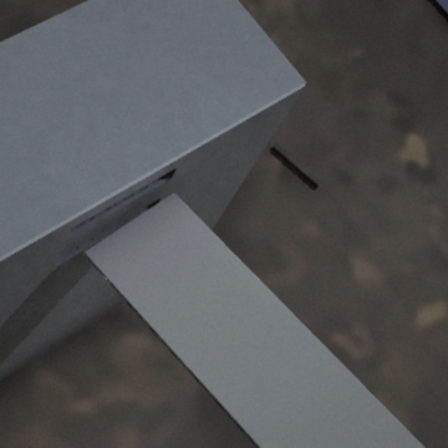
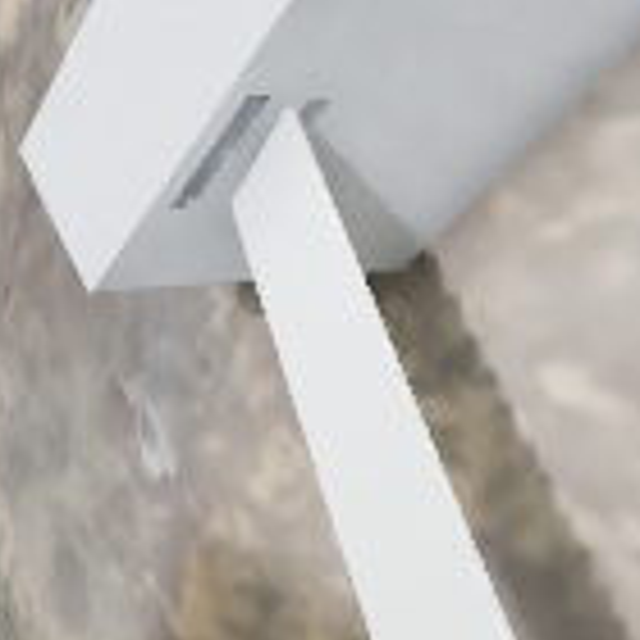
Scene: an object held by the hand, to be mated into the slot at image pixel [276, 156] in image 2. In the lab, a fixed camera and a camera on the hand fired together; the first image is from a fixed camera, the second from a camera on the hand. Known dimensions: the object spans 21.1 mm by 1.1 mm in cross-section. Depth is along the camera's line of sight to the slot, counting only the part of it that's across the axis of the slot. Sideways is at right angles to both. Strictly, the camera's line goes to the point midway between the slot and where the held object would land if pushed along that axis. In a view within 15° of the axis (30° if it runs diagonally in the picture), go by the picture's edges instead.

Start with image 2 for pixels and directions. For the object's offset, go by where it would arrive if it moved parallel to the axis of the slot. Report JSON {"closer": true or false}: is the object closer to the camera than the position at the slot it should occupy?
{"closer": true}

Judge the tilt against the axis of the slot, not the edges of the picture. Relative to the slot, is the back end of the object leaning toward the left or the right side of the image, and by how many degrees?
Toward the left side, 10 degrees

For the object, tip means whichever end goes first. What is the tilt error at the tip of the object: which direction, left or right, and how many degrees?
Right, 10°

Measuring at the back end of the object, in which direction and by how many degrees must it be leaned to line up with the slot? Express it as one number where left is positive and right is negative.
-10°

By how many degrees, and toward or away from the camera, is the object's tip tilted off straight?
12 degrees, away from the camera.

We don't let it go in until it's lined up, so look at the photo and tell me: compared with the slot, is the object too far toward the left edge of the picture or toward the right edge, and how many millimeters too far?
Toward the left edge, 2 mm

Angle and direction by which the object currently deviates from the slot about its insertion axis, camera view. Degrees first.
8° counterclockwise
